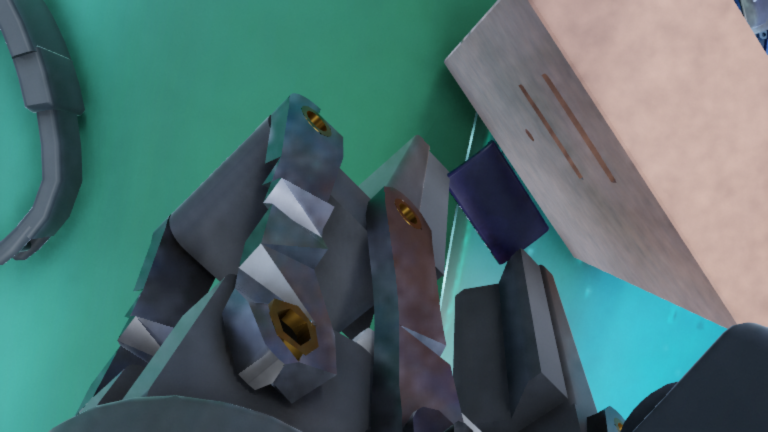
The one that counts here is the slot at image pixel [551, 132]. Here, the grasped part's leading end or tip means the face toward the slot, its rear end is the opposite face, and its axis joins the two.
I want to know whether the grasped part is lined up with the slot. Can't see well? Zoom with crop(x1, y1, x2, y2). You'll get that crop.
crop(450, 0, 720, 270)
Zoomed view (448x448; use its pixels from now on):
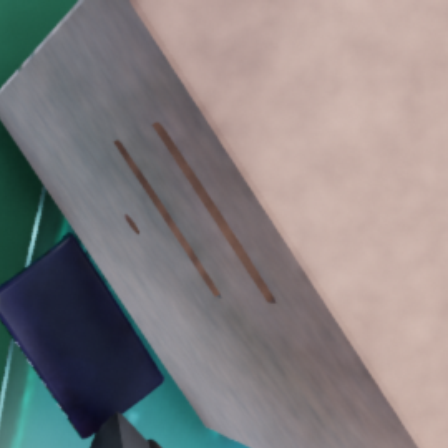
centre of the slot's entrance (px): (168, 219)
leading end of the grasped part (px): (120, 308)
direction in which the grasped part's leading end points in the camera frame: [0.81, -0.59, -0.01]
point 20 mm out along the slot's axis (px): (60, 293)
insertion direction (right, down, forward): [0.82, -0.57, -0.02]
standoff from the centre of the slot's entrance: 15 mm
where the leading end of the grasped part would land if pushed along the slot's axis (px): (206, 249)
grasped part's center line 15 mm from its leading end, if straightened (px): (35, 367)
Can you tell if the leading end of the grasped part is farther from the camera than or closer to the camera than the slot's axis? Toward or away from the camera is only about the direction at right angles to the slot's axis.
closer
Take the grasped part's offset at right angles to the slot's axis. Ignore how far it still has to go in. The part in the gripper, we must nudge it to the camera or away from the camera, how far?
Away from the camera, 8 mm.
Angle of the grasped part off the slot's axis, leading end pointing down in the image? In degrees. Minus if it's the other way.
-2
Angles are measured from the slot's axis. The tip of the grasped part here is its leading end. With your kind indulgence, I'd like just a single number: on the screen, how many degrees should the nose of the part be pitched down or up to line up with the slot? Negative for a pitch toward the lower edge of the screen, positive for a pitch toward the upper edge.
-2°
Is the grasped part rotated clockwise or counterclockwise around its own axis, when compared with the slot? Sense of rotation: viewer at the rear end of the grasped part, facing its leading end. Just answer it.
clockwise
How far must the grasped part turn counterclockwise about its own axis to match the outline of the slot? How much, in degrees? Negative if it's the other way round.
15
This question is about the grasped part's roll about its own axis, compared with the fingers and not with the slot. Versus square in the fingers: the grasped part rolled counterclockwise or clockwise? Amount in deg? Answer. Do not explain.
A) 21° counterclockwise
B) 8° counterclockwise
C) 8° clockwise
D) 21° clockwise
C
